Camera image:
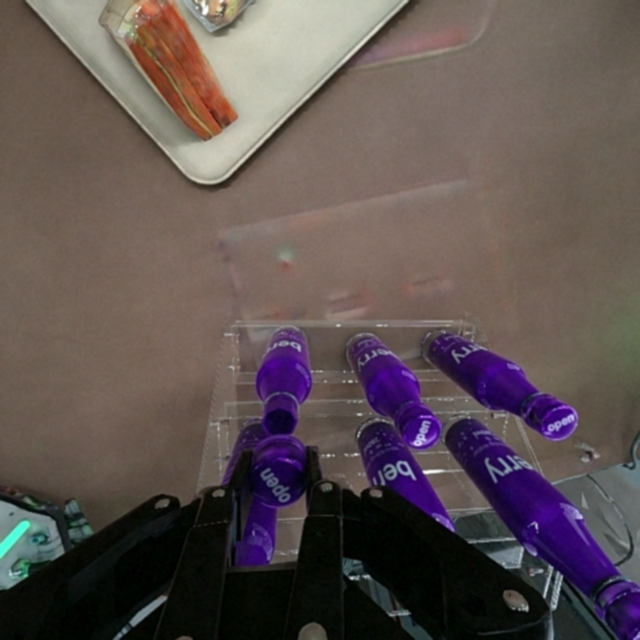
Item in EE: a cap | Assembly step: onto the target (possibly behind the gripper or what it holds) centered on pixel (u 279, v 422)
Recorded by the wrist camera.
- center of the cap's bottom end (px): [280, 459]
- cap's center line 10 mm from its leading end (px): [279, 472]
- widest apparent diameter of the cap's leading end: 56 px
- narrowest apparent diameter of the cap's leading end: 50 px
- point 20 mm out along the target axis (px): [277, 441]
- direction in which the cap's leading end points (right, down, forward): [-0.07, -0.19, 0.98]
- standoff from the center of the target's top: 41.4 mm
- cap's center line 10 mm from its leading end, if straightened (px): [279, 473]
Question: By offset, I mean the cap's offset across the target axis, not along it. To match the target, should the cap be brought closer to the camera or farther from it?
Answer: Farther
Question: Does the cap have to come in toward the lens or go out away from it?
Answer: out
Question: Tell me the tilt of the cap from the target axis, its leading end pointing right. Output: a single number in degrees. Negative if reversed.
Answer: 0.8
